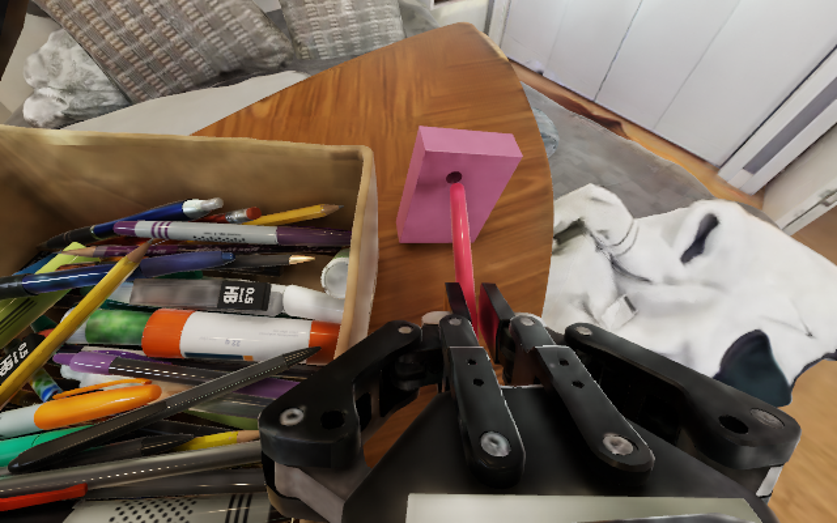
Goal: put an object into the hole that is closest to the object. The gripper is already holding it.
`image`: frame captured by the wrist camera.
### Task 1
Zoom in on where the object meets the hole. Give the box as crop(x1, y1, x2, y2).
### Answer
crop(390, 120, 530, 260)
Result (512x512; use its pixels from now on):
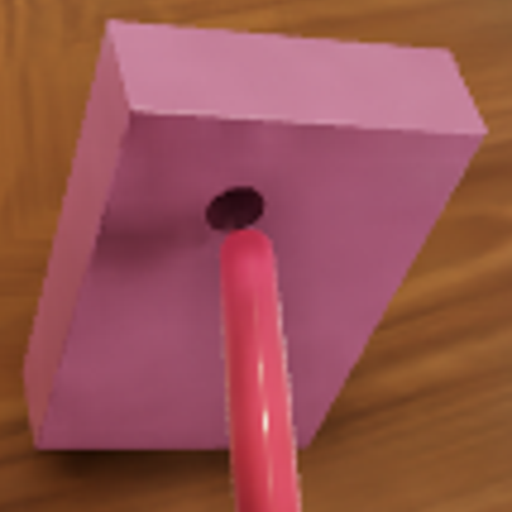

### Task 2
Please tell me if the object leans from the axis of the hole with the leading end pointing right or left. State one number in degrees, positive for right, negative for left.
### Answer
9

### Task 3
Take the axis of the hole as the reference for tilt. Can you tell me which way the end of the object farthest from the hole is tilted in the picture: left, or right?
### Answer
Left

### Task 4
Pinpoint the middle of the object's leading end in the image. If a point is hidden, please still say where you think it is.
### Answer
(245, 240)

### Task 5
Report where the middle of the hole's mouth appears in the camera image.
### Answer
(235, 210)

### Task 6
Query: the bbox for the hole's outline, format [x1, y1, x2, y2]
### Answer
[205, 187, 264, 232]

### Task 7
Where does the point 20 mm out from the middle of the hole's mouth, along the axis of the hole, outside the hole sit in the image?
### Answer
(261, 297)

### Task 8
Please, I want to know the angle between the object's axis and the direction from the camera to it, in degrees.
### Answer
47 deg

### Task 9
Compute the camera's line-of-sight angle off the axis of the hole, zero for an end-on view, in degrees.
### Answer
46 deg

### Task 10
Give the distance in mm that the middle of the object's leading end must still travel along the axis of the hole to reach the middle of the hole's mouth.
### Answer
7 mm

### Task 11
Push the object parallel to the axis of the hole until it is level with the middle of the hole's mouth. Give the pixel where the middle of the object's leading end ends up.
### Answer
(235, 210)
